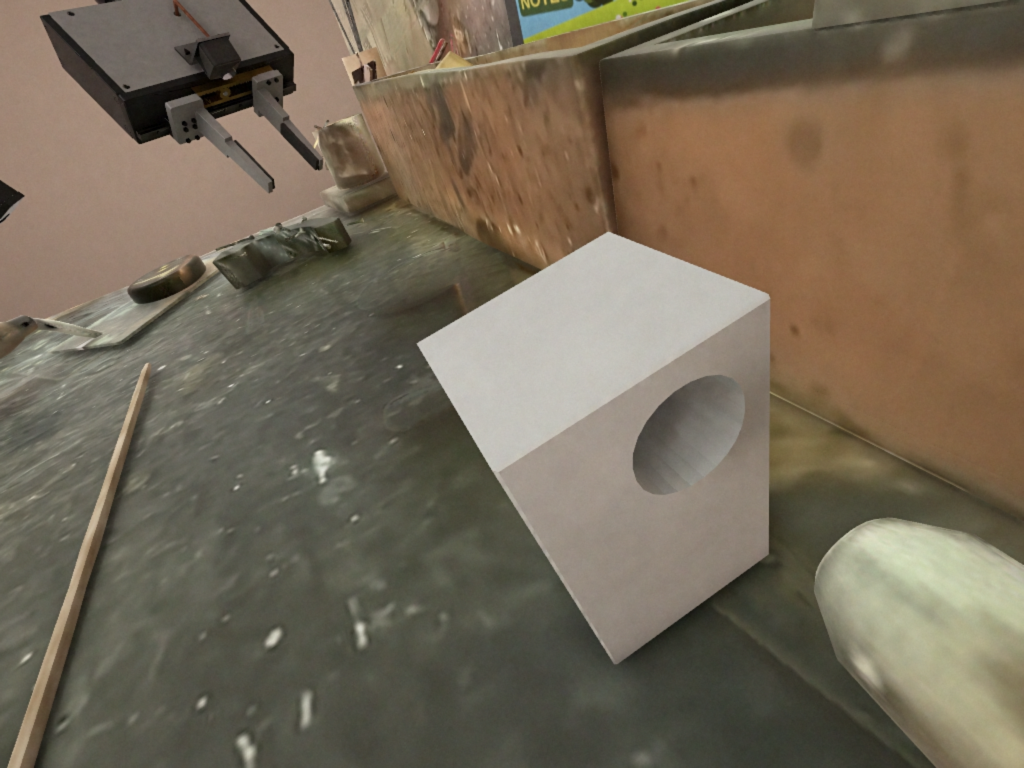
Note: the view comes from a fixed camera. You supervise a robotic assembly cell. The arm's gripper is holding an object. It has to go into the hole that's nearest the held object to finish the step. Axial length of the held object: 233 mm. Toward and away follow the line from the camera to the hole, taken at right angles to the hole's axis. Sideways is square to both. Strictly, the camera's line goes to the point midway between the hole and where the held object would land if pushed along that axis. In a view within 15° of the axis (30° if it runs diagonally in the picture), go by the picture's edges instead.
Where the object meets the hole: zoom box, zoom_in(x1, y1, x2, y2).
zoom_in(524, 230, 1024, 730)
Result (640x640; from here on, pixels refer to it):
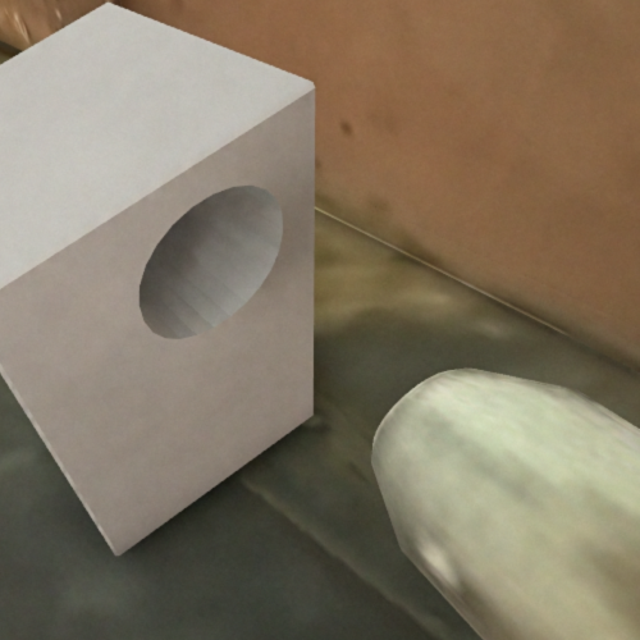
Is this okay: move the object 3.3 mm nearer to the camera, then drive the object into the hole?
Not yet. That move goes the wrong way. Move the object 3.3 mm further from the camera. Then slide it straight in.
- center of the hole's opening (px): (213, 267)
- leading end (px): (413, 413)
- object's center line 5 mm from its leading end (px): (471, 461)
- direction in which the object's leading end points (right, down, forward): [-0.39, -0.50, 0.77]
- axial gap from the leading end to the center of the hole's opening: 26.0 mm
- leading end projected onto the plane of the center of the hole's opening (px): (207, 251)
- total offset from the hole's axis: 3.5 mm
